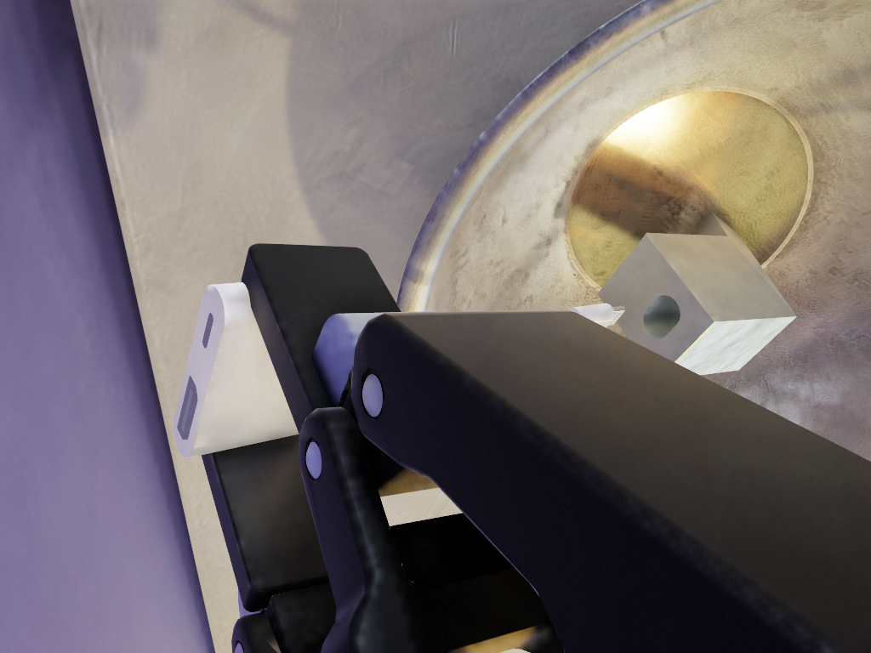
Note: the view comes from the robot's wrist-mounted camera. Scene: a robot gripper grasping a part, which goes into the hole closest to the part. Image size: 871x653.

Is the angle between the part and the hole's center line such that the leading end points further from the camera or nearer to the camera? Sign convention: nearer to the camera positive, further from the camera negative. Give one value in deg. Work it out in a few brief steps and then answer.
Leading end at (619, 315)
50 mm back along its center line: (479, 336)
If it were straight, that would be at (469, 323)
The difference has a component of 8.0 px nearer to the camera
At about 2.8 px/mm, that's 8.0 / 2.8 = 2.9 mm
Its tail end leans asin(2.9 / 50) = 3° that way, so its leading end points further from the camera
Answer: -3

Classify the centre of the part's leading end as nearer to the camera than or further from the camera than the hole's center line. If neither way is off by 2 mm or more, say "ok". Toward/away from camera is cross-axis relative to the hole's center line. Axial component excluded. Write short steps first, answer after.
Leading end at (619, 315), hole at (661, 316)
Gap along the axis ≈ 21.6 mm
Pushed straight in, it lands at (671, 312)
Its miss has a component of 10.1 px nearer to the camera
Scale that way ≈ 2.94 px/mm
Offset = 10.1 / 2.94 = 3.4 mm
Answer: Nearer
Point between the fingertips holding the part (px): (276, 348)
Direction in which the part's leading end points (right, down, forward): [0.77, -0.10, 0.63]
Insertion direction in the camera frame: [0.81, -0.04, 0.59]
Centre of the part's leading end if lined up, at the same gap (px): (609, 319)
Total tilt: 5°
